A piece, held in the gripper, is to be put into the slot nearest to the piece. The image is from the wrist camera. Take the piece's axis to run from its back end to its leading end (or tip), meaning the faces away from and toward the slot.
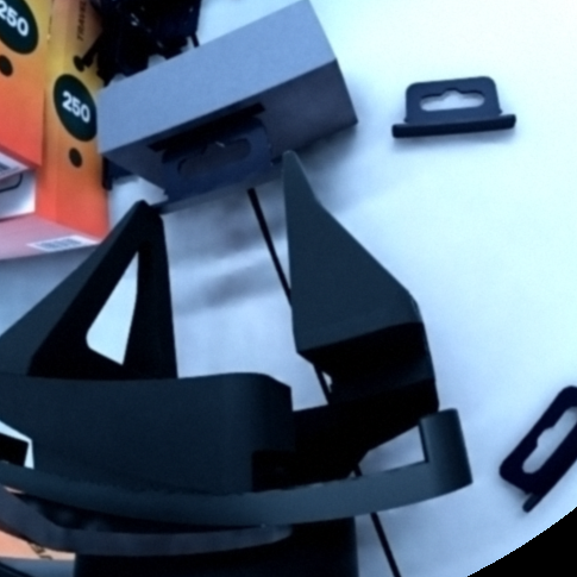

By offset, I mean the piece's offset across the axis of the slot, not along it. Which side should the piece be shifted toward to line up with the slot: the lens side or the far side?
the lens side
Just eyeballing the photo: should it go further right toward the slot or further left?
It should go further left.
